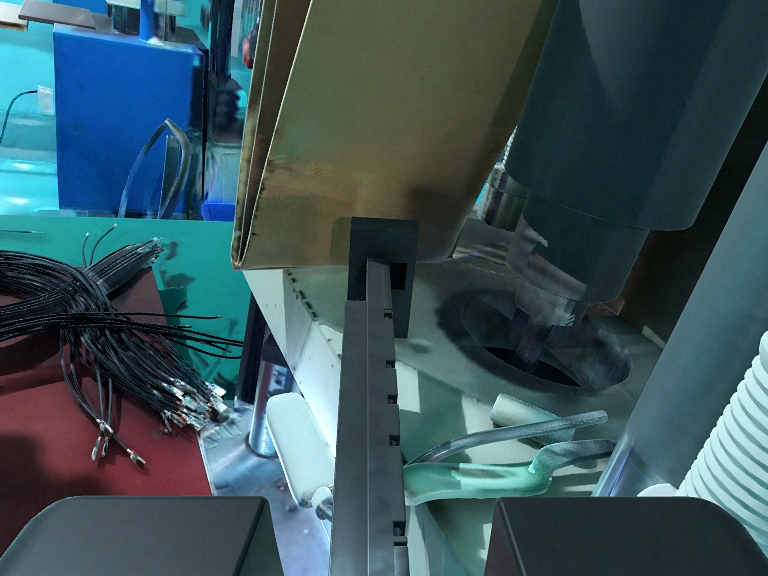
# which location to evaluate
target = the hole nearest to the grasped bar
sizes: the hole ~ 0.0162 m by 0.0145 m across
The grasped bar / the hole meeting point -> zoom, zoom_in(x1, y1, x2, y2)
zoom_in(320, 220, 420, 320)
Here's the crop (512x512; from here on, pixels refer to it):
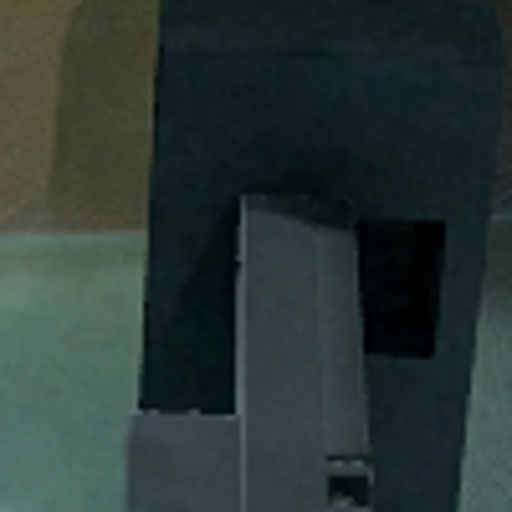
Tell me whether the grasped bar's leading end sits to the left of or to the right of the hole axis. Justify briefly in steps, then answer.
Leading end at (294, 250), hole at (372, 287)
Gap along the axis ≈ 4.7 mm
Pushed straight in, it lands at (293, 231)
Its miss has a component of 76.3 px to the left
Scale that way ≈ 9.46 px/mm
Offset = 76.3 / 9.46 = 8.1 mm
So: Left
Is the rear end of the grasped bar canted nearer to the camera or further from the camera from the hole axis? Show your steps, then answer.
If it were straight, the grasped bar would be seen about 26° from end-on
It's seen about 29° from end-on
Its rear end leans 29 - 26 = 3° further from the camera, so its leading end points nearer to the camera
So: Further
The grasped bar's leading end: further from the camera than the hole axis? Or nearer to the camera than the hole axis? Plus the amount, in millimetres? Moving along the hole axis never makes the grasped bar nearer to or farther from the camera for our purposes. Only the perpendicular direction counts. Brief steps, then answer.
Leading end at (294, 250), hole at (372, 287)
Gap along the axis ≈ 4.7 mm
Pushed straight in, it lands at (293, 231)
Its miss has a component of 59.8 px nearer to the camera
Scale that way ≈ 8.52 px/mm
Offset = 59.8 / 8.52 = 7.0 mm
So: 7.0 mm nearer
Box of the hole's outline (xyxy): [299, 214, 447, 358]
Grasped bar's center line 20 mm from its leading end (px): (297, 350)
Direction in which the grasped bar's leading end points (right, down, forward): [-0.02, -0.52, 0.86]
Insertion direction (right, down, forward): [-0.02, -0.46, 0.89]
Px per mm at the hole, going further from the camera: 8.4
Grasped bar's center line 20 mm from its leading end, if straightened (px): (296, 338)
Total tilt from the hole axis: 4°
